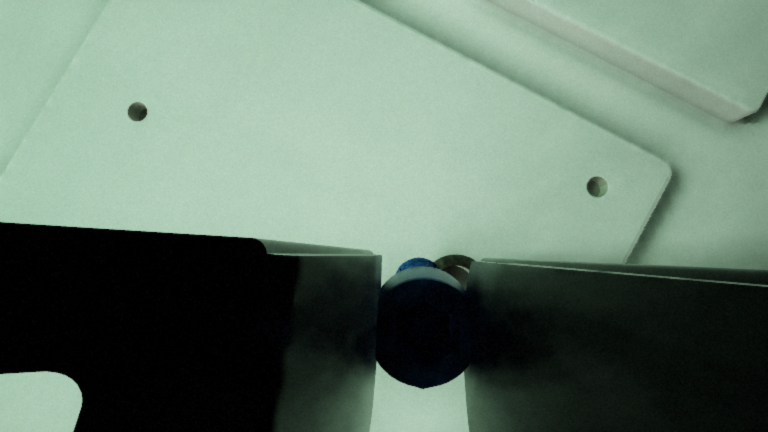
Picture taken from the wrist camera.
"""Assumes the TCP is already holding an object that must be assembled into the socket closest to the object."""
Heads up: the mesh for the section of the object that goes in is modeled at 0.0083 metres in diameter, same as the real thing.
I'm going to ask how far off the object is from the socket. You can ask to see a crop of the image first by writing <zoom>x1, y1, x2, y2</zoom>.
<zoom>320, 200, 530, 410</zoom>
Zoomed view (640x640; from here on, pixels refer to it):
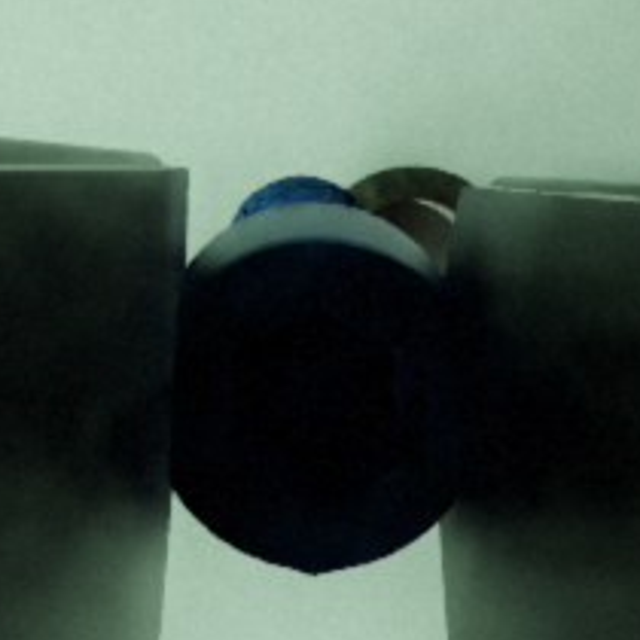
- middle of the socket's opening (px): (413, 274)
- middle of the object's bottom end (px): (301, 249)
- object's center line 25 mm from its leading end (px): (309, 379)
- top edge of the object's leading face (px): (301, 173)
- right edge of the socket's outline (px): (489, 274)
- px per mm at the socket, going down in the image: 17.0
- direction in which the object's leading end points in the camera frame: [0.05, -0.08, 1.00]
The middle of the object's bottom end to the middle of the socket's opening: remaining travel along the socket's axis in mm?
Unclear from nearly end-on: probably 3 to 14 mm. A look from the side would help.
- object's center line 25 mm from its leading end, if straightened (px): (308, 266)
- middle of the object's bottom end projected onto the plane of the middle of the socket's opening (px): (299, 244)
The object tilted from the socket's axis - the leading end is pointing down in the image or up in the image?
up
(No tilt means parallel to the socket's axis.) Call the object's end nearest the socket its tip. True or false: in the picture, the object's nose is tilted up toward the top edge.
True
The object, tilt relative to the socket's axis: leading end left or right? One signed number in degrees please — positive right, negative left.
0
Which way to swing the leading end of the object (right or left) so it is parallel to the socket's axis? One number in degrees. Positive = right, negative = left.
0
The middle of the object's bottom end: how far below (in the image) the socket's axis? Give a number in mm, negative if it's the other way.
-1.7
